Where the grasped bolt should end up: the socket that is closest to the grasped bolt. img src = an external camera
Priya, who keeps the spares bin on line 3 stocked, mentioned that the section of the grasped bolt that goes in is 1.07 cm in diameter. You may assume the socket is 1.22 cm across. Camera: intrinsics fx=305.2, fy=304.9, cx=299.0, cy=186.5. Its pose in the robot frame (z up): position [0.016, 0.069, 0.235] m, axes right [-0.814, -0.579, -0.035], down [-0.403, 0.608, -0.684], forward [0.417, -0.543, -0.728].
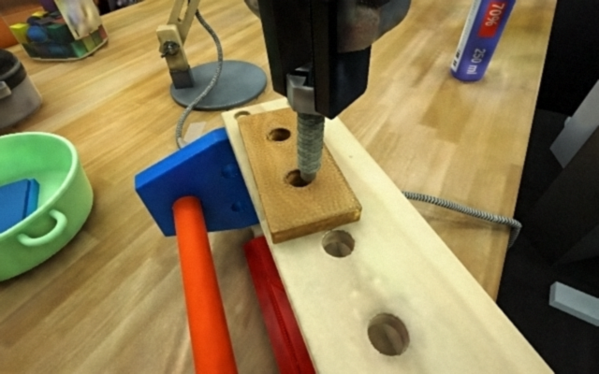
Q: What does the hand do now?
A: Swing the grasped bolt's top 2° left and 2° to the far side, pivoting on its lower end. Shift the grasped bolt 4.3 mm left and 1.8 mm to the far side. Then guide it straight in.

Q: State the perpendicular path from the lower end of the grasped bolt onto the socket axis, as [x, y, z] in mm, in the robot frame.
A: [4.5, 1.1, 0.0]

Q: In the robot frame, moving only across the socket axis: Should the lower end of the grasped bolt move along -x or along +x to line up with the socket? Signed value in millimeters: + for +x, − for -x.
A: 4.5

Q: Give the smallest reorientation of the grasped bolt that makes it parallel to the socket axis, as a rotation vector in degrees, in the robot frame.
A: [0, 3, 0]

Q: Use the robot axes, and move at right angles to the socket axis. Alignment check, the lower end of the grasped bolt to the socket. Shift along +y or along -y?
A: +y

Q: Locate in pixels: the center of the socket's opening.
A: (299, 177)

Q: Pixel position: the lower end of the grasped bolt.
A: (308, 176)

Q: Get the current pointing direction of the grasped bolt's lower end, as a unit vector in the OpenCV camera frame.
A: [-0.01, 0.66, 0.75]

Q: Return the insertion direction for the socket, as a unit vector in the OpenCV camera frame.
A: [0.03, 0.68, 0.73]

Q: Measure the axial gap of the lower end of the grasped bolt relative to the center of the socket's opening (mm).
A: 2.6

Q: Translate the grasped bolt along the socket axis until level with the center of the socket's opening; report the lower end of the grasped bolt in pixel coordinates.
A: (308, 180)

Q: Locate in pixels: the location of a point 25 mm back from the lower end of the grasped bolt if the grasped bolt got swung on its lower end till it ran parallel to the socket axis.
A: (307, 133)
